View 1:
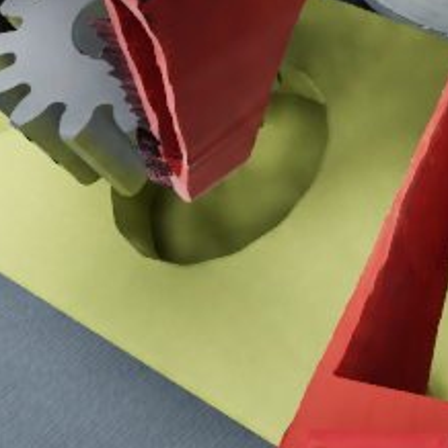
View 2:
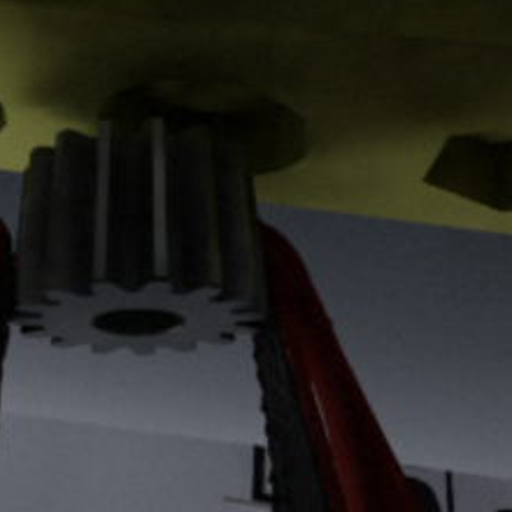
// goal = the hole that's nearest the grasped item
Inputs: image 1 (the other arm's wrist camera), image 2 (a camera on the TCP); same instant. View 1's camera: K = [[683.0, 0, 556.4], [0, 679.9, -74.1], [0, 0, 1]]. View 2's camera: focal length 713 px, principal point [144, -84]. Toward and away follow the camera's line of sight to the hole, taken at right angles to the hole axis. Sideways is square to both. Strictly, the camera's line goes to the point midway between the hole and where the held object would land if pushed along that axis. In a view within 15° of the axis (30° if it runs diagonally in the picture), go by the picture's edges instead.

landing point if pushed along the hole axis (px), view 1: [195, 114]
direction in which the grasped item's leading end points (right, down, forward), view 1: [-0.10, 0.65, 0.76]
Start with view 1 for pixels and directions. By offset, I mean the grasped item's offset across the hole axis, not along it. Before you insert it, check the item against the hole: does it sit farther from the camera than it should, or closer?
Farther
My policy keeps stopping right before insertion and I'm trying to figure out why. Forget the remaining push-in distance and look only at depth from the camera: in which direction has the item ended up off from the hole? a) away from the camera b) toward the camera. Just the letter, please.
a
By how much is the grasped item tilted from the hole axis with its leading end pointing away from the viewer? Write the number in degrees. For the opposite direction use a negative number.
8
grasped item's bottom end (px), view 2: [138, 171]
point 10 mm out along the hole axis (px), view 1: [200, 130]
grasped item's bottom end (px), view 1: [171, 89]
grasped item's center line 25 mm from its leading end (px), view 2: [138, 318]
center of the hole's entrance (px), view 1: [222, 151]
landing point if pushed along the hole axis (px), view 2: [146, 117]
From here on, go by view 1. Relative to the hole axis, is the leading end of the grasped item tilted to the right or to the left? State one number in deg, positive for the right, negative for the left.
-5
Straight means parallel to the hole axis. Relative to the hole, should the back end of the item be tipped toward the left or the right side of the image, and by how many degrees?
Toward the left side, 5 degrees
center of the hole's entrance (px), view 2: [203, 133]
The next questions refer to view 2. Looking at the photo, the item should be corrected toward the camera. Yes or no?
No
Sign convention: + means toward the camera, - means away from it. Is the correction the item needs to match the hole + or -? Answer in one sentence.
The correction is -.
